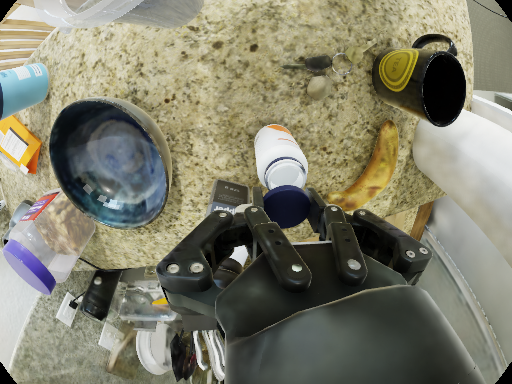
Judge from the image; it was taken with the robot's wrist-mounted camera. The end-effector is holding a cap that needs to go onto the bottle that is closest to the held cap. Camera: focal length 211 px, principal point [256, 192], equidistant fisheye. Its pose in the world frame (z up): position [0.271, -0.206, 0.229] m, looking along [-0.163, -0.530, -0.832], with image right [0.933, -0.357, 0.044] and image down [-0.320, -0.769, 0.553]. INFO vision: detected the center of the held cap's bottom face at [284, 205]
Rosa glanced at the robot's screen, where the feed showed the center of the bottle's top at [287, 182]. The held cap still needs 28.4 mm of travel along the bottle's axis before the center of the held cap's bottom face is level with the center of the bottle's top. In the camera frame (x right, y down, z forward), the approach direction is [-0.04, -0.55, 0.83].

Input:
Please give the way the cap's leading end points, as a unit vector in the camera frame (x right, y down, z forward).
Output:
[-0.04, -0.57, 0.82]
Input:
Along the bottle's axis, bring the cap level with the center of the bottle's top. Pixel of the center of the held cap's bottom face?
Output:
[279, 186]
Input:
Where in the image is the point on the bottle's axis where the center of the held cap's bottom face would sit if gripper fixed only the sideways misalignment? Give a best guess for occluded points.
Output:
[293, 201]
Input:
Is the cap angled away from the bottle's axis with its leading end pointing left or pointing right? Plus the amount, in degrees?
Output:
Right, 1°
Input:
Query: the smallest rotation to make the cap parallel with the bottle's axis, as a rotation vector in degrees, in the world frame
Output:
[-1, 1, 0]
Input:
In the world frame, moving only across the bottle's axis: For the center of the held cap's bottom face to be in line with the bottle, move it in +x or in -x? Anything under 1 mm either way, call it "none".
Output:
+x
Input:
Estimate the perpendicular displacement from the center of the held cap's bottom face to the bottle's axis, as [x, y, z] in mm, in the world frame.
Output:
[7.1, 1.5, 0.0]
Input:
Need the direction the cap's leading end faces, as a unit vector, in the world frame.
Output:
[0.01, 0.02, -1.00]
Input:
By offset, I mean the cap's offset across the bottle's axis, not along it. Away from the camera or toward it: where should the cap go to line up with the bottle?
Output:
Toward it
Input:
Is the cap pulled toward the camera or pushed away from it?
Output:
pushed
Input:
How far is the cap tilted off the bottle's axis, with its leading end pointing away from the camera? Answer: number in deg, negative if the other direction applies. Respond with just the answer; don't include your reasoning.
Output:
-1
